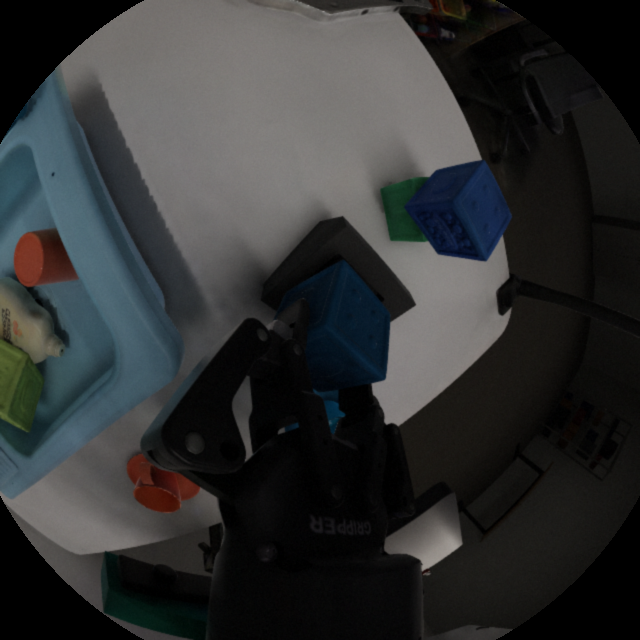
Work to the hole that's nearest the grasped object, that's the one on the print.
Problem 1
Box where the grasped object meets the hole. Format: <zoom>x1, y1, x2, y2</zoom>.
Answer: <zoom>240, 190, 440, 390</zoom>
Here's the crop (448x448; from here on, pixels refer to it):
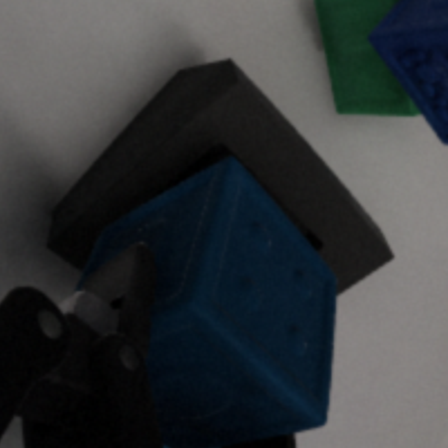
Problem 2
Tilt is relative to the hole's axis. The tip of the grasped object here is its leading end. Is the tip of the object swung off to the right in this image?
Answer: Yes.
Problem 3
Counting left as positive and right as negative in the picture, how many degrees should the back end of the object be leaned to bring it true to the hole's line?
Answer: -16°
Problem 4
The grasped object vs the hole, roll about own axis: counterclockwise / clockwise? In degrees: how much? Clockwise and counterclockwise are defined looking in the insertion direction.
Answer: Clockwise, 2 deg
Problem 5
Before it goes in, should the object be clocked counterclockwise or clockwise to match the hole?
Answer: counterclockwise
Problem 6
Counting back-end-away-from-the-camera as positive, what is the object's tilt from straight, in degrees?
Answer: 5 degrees
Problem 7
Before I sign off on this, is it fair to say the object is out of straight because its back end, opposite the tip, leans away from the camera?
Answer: Yes
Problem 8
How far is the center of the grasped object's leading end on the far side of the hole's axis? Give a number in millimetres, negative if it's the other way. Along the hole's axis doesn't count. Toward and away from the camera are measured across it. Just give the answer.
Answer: -7.0
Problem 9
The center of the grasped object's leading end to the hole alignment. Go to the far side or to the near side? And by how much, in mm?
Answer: Far side, 7.0 mm
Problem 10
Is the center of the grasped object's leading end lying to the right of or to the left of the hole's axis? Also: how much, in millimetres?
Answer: Right, 1.8 mm
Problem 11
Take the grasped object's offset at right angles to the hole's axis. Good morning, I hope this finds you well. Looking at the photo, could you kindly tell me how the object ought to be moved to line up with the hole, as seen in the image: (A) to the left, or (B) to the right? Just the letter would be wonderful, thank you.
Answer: A
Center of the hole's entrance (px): x=213, y=244
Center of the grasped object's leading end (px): x=219, y=250
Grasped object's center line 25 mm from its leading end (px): x=203, y=311
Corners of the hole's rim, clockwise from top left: x=95, y=244, x=220, y=139, x=325, y=245, x=206, y=326
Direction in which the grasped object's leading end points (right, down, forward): [0.22, -0.74, 0.63]
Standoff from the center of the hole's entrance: 12.5 mm
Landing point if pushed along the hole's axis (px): x=215, y=227
